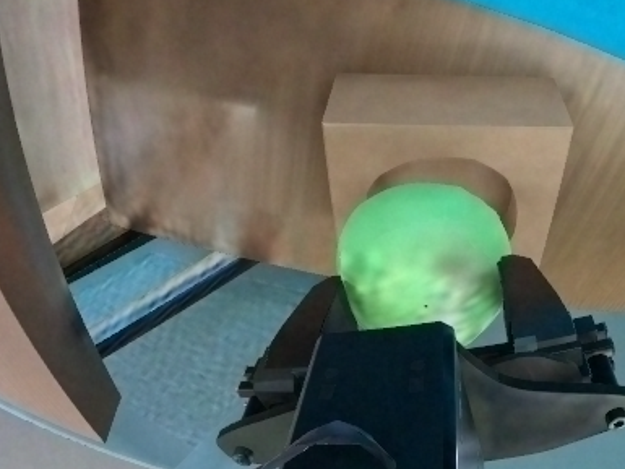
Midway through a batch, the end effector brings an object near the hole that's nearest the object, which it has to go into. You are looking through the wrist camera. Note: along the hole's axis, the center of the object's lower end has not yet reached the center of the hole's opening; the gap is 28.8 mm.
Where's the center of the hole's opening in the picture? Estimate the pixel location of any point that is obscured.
(441, 219)
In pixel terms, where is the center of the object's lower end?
(426, 265)
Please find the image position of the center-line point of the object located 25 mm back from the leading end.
(423, 302)
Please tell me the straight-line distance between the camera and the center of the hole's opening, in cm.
20.8 cm
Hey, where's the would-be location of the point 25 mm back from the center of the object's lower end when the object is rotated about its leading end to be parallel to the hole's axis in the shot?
(426, 324)
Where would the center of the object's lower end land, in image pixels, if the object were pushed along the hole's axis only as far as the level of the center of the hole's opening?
(426, 209)
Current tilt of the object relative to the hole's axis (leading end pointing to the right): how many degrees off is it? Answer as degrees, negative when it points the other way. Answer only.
+1.4
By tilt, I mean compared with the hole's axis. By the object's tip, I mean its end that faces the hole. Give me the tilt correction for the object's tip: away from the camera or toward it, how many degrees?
Toward the camera, 23.2°
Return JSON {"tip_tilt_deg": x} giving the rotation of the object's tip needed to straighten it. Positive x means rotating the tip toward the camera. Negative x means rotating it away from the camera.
{"tip_tilt_deg": 23.2}
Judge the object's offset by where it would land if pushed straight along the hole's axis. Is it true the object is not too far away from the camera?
Yes
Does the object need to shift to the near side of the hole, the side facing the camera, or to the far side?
far
